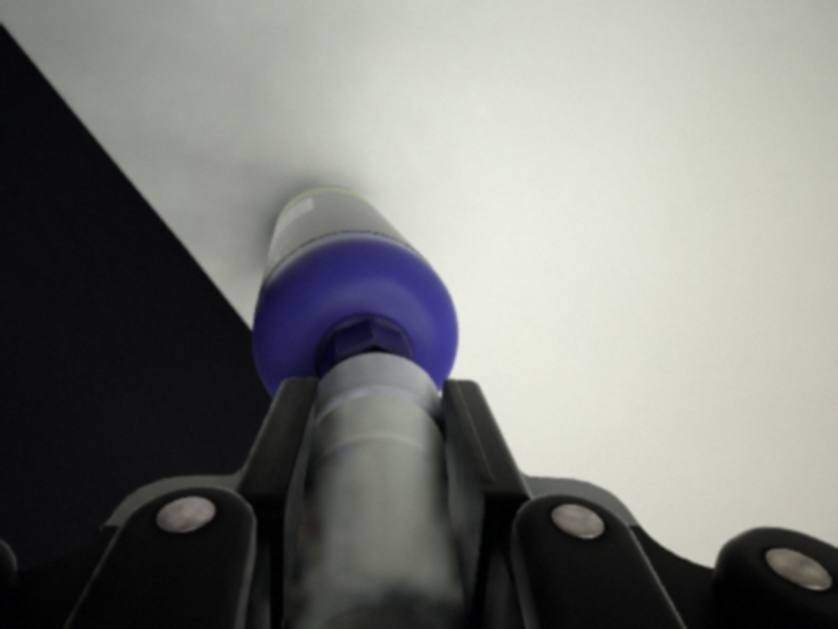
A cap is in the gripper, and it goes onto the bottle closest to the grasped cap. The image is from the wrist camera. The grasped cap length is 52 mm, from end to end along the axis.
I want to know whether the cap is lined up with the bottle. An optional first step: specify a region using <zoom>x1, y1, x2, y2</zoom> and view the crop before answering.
<zoom>190, 239, 580, 629</zoom>
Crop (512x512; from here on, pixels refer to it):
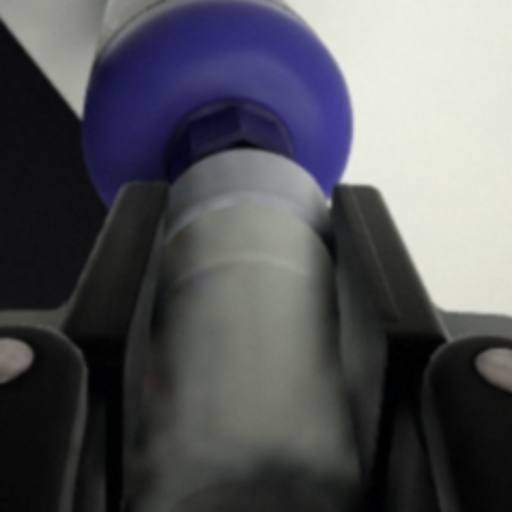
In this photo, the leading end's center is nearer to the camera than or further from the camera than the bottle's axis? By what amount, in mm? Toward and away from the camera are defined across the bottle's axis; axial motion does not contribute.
further, 4 mm
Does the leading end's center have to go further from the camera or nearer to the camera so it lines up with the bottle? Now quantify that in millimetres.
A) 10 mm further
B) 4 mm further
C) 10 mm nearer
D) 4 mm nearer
D
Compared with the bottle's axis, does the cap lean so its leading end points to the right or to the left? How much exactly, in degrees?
right, 7°
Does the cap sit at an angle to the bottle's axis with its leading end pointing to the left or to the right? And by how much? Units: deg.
right, 7°
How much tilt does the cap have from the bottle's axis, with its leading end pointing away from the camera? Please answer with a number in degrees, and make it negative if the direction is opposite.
3
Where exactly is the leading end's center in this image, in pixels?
[245, 226]
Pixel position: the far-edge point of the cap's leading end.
[265, 297]
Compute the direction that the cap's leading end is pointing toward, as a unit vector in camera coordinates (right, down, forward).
[-0.08, -0.31, 0.95]
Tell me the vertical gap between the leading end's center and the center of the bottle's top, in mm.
4 mm
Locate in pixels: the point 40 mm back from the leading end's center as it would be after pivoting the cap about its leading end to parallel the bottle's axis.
[304, 440]
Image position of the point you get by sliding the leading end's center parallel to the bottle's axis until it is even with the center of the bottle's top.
[241, 212]
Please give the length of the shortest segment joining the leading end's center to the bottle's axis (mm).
4 mm
